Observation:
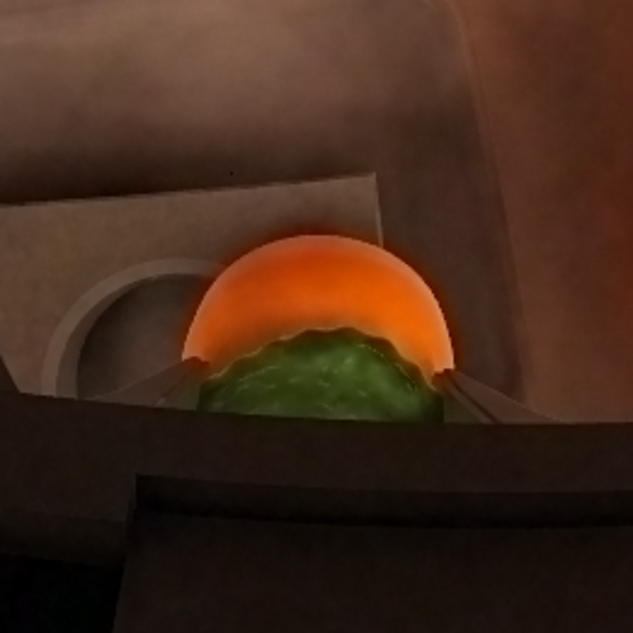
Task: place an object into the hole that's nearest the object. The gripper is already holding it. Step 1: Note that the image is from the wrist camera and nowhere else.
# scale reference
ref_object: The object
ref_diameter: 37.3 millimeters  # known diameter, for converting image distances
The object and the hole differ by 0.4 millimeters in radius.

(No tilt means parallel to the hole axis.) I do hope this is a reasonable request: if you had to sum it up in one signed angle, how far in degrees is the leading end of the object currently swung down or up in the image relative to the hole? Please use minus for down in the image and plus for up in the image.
+14°

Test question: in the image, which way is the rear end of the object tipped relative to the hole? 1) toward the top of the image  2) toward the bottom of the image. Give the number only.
2

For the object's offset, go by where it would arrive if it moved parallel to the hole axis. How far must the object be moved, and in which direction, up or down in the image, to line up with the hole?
7 mm down

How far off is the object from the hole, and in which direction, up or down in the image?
7 mm up

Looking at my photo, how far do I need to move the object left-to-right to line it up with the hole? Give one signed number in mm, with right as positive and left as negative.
-21 mm
